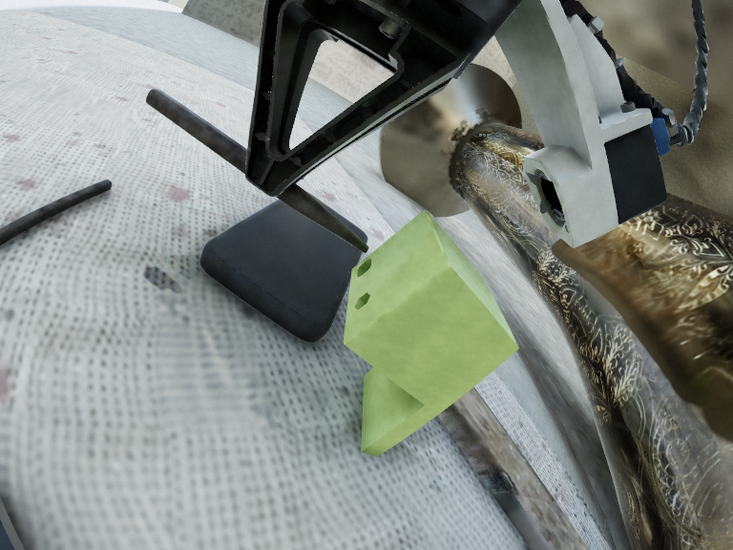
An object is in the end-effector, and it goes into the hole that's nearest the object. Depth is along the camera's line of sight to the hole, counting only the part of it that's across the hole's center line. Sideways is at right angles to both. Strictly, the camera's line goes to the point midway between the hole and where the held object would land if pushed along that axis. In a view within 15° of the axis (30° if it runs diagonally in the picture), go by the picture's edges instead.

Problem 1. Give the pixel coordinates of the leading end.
(367, 250)

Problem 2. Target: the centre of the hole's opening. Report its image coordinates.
(364, 267)

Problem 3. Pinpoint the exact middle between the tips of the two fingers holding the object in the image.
(265, 184)

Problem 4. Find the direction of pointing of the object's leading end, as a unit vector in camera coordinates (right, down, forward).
[0.80, 0.58, 0.14]

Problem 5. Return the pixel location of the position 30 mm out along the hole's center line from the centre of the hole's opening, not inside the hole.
(303, 210)

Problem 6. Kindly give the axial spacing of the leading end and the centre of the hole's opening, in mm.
3 mm

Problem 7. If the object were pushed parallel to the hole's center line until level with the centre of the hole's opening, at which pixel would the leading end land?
(373, 256)

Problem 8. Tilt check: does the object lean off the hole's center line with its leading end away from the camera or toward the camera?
toward

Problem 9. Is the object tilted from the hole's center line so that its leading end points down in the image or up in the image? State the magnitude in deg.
up, 7°

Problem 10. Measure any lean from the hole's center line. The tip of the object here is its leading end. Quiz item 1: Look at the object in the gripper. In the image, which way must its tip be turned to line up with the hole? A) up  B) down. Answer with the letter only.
B
